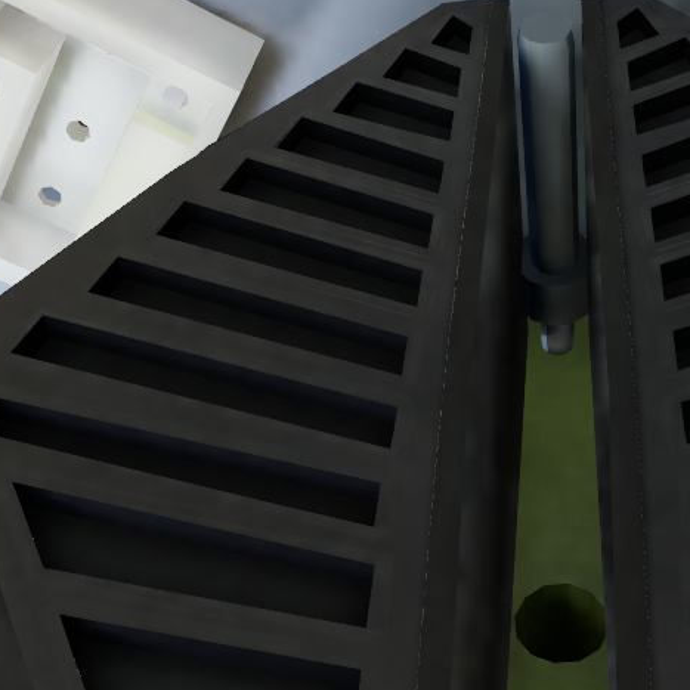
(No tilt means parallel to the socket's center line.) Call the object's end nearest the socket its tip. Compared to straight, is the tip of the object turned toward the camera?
No
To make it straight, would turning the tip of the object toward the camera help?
Yes
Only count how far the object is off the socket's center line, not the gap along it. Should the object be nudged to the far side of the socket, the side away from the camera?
No
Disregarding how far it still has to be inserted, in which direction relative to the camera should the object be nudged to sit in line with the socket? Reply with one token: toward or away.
toward
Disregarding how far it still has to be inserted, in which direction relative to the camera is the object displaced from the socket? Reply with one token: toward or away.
away
